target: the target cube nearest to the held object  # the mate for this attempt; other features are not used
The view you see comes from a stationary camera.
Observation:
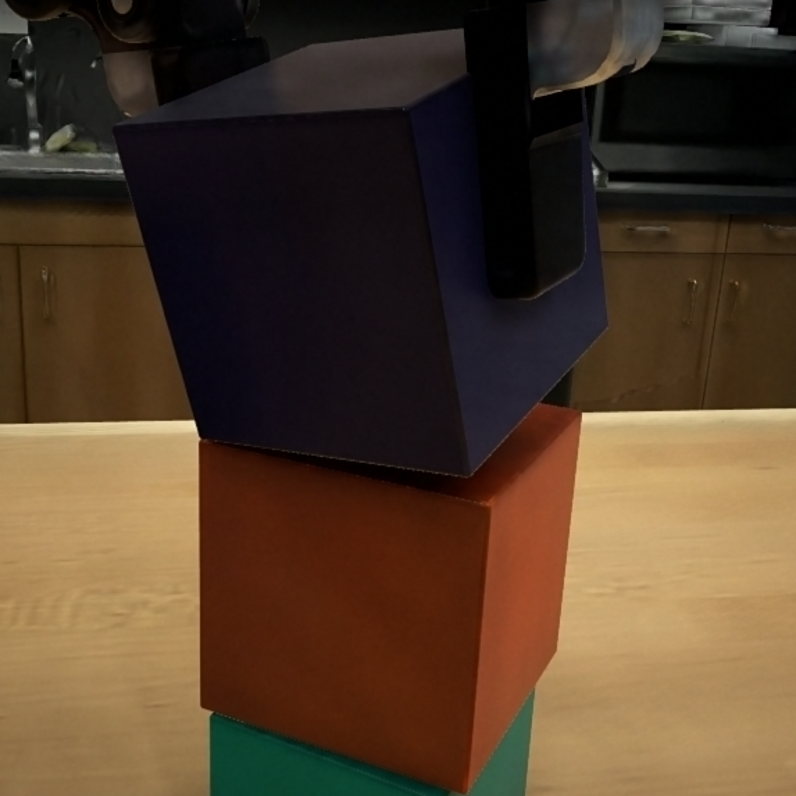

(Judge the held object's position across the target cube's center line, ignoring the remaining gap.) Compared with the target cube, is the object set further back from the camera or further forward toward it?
Further forward
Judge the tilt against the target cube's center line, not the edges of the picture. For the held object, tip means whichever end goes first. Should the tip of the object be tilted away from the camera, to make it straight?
No
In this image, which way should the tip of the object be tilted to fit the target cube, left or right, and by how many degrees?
Left, 13.1 degrees
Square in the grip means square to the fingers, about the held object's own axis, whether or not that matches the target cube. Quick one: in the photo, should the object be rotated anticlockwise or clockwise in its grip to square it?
It should be rotated anticlockwise in its grip.
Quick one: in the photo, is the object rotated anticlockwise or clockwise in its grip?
It's rotated clockwise in its grip.
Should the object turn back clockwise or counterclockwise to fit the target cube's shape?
counterclockwise
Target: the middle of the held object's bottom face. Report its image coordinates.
(409, 382)
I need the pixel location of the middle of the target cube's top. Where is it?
(402, 423)
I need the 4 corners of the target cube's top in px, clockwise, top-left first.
(194, 439), (338, 364), (585, 409), (491, 505)
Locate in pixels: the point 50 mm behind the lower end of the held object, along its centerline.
(348, 70)
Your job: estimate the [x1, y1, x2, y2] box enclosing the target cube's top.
[194, 364, 585, 505]
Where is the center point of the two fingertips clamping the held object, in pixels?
(380, 298)
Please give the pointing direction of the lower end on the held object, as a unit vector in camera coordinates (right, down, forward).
[0.19, 0.88, 0.43]
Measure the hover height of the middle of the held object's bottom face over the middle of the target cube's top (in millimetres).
9 mm
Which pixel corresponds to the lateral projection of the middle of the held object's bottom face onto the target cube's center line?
(405, 370)
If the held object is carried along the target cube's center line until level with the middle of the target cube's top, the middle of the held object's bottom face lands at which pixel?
(405, 437)
